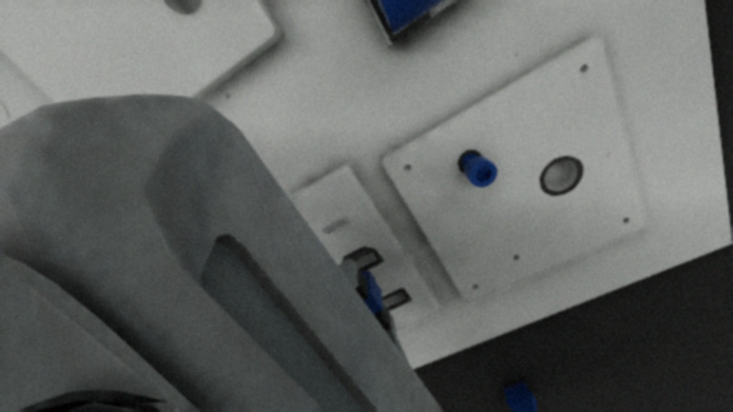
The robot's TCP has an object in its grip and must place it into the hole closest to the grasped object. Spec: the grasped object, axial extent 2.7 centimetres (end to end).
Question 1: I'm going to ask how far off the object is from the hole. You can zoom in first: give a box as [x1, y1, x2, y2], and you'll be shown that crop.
[270, 210, 420, 360]
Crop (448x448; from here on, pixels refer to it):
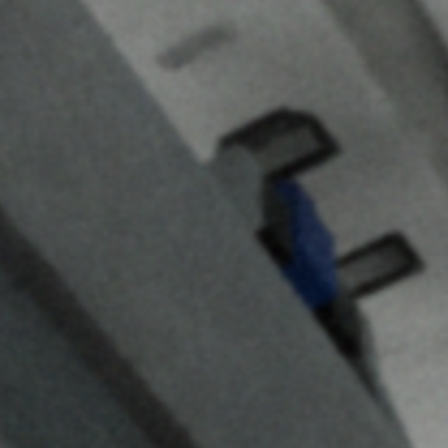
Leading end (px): (266, 210)
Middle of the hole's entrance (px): (271, 151)
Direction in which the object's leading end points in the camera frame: [0.01, -0.30, 0.95]
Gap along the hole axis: 13 mm
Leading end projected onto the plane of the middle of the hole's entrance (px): (268, 168)
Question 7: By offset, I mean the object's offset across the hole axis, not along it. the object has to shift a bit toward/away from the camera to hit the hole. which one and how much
toward, 4 mm
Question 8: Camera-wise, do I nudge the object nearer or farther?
nearer
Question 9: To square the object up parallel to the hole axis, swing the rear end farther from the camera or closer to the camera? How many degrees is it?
Farther, 7°
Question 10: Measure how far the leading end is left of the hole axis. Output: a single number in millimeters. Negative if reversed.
0
